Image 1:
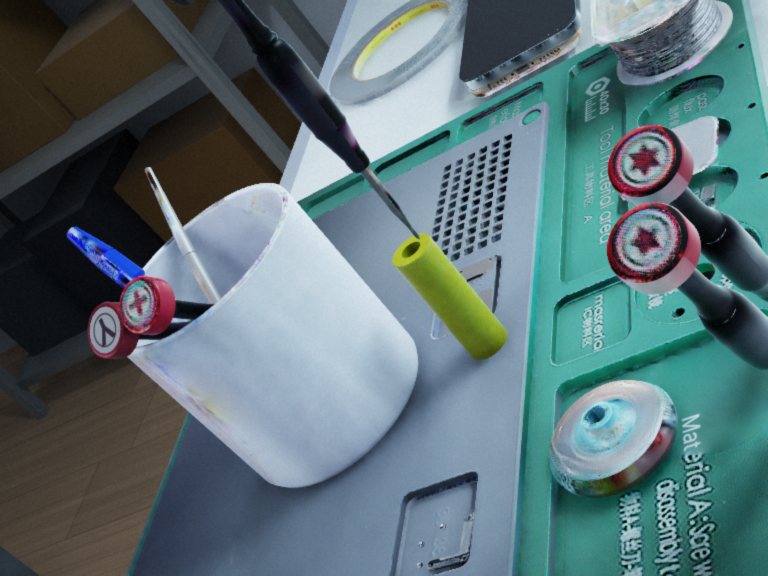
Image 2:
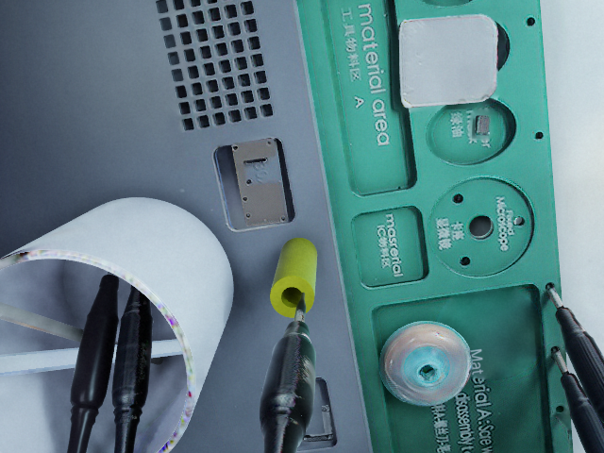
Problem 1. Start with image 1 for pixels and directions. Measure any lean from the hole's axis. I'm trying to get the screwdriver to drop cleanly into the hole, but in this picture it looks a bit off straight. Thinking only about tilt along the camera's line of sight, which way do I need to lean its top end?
Toward the camera
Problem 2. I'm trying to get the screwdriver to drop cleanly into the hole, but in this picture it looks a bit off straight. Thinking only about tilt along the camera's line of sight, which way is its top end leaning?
Away from the camera
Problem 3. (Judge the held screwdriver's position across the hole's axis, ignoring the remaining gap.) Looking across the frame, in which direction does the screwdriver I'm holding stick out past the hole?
To the right.
